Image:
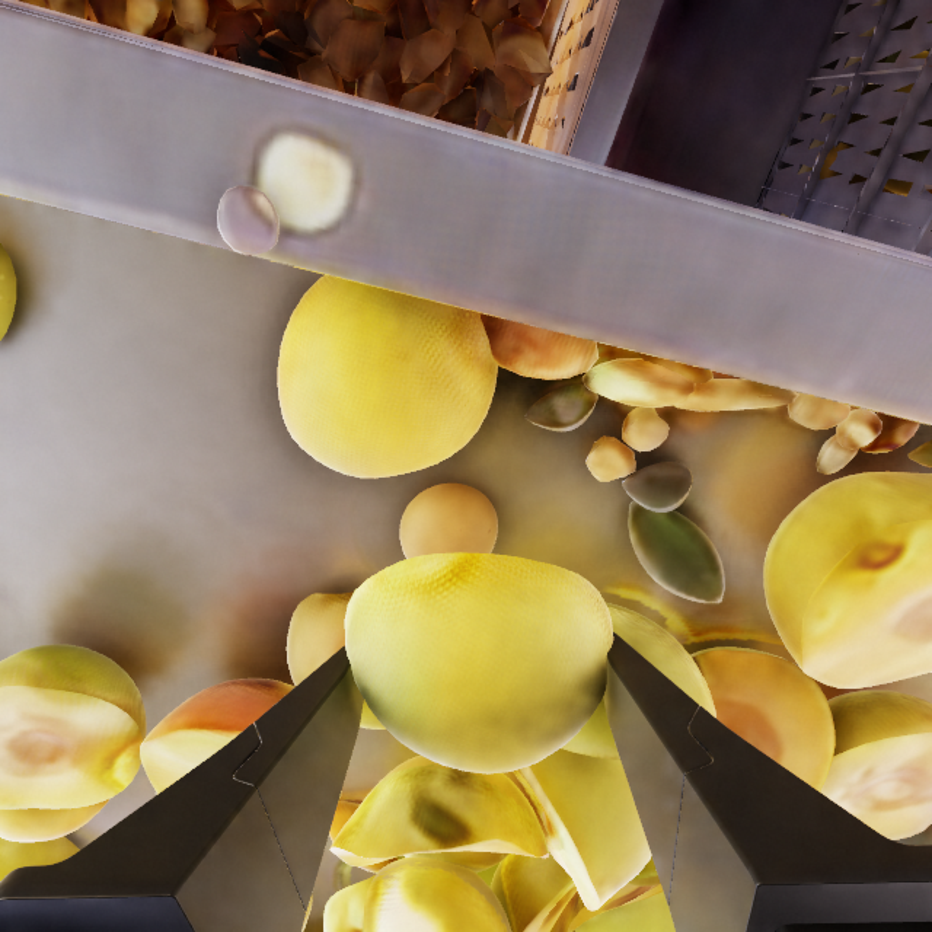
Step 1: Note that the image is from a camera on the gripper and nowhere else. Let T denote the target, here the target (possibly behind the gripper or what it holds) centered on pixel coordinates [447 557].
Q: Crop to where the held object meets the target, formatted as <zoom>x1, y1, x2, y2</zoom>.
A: <zoom>310, 430, 710, 830</zoom>
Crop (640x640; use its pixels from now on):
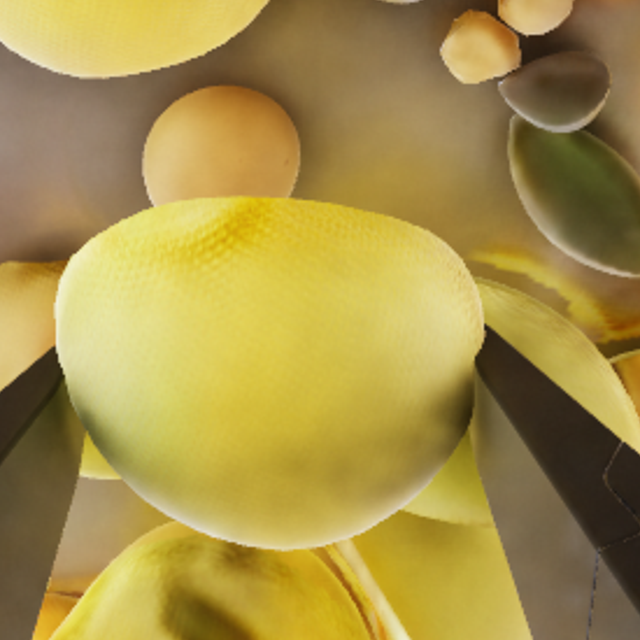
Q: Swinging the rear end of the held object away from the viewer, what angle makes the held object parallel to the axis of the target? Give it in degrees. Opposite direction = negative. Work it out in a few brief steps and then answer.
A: Leading end at (265, 322)
30 mm back along its center line: (267, 514)
If it were straight, that would be at (270, 497)
The difference has a component of 18.0 px away from the viewer
At about 4.9 px/mm, that's 18.0 / 4.9 = 3.7 mm
Its rear end leans asin(3.7 / 30) = 7° that way, so its leading end points toward the viewer
=> -7
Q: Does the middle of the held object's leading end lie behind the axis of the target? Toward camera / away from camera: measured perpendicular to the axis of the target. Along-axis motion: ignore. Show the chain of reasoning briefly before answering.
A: Leading end at (265, 322), target at (220, 204)
Gap along the axis ≈ 32.0 mm
Pushed straight on, it lands at (262, 191)
Its miss has a component of 13.0 px toward the viewer
Scale that way ≈ 4.32 px/mm
Offset = 13.0 / 4.32 = 3.0 mm
=> No
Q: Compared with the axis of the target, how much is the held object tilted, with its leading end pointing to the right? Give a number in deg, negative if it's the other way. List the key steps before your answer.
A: Leading end at (265, 322)
30 mm back along its center line: (267, 514)
If it were straight, that would be at (270, 497)
The difference has a component of 1.6 px to the left
At about 7.8 px/mm, that's 1.6 / 7.8 = 0.2 mm
Its rear end leans asin(0.2 / 30) = 0° that way
=> 0
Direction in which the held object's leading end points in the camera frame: [0.01, -0.61, 0.79]
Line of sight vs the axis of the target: 39°
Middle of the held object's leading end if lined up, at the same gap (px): (215, 336)
